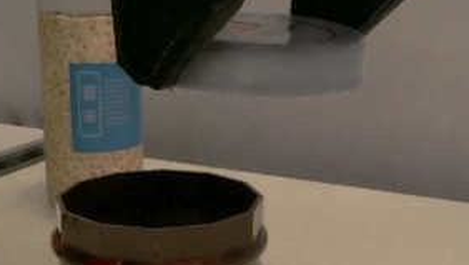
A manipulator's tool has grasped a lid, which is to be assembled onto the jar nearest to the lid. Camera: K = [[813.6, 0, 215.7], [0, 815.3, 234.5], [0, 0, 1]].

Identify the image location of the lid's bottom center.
(243, 69)
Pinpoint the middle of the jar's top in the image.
(159, 195)
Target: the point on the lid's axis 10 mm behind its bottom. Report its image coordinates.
(246, 30)
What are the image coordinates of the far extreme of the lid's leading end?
(239, 48)
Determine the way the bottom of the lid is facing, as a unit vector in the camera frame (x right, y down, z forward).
[-0.07, 0.92, 0.38]
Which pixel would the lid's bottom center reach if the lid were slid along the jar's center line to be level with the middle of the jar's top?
(241, 190)
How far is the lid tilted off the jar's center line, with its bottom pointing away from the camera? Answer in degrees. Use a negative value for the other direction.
+3
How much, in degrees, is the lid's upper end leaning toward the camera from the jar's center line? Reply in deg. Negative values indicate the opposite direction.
+3
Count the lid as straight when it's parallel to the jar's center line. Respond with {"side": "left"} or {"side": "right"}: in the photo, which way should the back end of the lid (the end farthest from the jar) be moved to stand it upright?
{"side": "left"}
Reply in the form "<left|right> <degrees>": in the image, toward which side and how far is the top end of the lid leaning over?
right 3
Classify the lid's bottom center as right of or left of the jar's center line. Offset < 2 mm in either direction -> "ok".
right
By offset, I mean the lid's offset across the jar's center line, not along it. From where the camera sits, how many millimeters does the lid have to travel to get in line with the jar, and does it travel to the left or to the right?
22.1 mm, to the left
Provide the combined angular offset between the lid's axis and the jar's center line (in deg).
4 degrees
